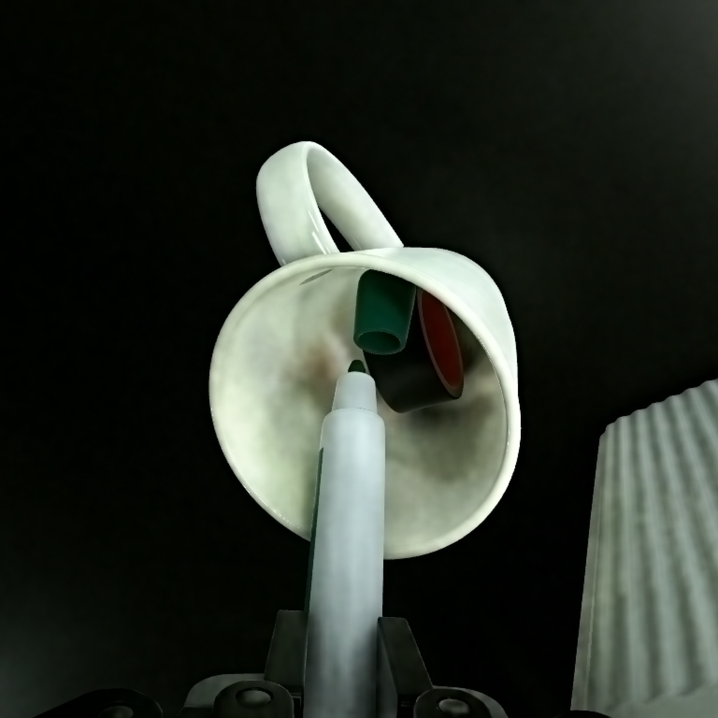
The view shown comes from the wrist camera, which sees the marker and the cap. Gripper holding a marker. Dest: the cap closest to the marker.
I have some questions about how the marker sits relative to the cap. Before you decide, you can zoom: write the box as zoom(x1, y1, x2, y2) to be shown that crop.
zoom(270, 230, 530, 490)
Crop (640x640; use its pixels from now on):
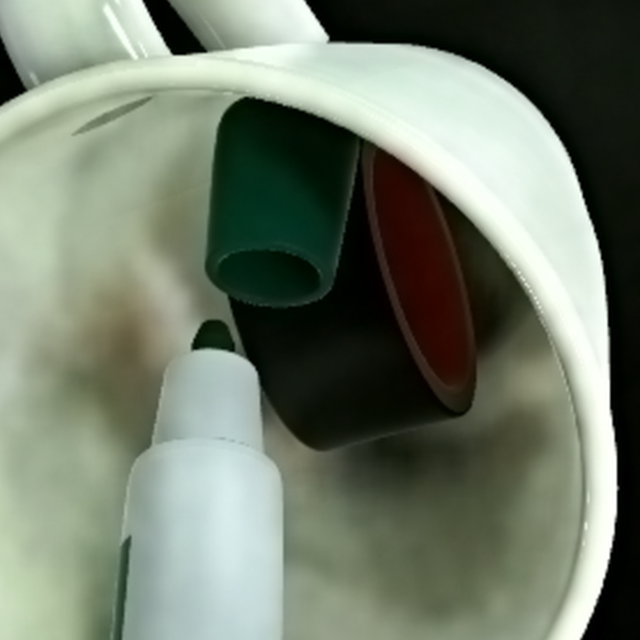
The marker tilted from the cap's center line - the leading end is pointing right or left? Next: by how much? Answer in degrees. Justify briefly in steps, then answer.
Leading end at (214,325)
30 mm back along its center line: (201,547)
If it were straight, that would be at (170,559)
The difference has a component of 28.5 px right
At about 9.05 px/mm, that's 28.5 / 9.05 = 3.1 mm
Its rear end leans asin(3.1 / 30) = 6° that way, so its leading end points left
So: 6° left
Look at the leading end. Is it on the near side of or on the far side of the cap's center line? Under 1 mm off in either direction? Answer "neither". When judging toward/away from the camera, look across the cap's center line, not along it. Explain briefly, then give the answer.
Leading end at (214,325), cap at (268,277)
Gap along the axis ≈ 9.8 mm
Pushed straight in, it lands at (227,256)
Its miss has a component of 12.7 px to the near side
Scale that way ≈ 3.98 px/mm
Offset = 12.7 / 3.98 = 3.2 mm
So: Near side
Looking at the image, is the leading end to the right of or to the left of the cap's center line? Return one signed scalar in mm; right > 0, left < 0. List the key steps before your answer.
Leading end at (214,325), cap at (268,277)
Gap along the axis ≈ 9.8 mm
Pushed straight in, it lands at (227,256)
Its miss has a component of 44.4 px left
Scale that way ≈ 7.98 px/mm
Offset = 44.4 / 7.98 = 5.6 mm
So: -5.6
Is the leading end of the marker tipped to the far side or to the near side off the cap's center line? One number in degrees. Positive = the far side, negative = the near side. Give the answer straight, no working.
9
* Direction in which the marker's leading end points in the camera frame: [0.04, -0.80, 0.59]
